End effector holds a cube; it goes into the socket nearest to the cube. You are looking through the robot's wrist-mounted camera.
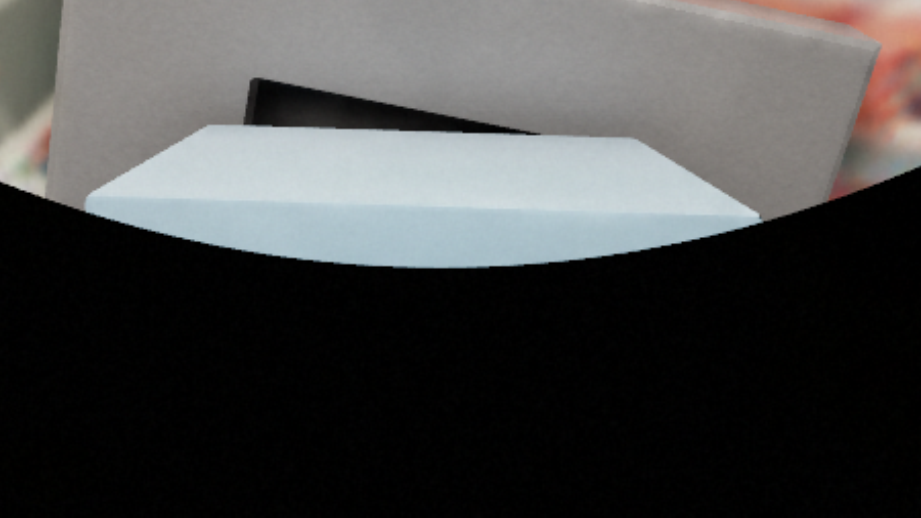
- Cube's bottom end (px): (416, 342)
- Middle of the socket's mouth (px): (421, 314)
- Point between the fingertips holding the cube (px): (407, 342)
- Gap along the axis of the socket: 8.3 mm
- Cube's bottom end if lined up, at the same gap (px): (420, 339)
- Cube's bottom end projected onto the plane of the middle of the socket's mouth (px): (416, 317)
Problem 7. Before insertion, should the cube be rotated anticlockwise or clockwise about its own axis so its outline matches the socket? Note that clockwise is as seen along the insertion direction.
Clockwise
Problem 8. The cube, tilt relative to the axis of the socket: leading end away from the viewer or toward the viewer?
Away
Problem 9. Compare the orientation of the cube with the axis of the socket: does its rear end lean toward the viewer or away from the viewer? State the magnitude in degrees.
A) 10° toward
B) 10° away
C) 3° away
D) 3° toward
A
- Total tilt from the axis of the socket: 10°
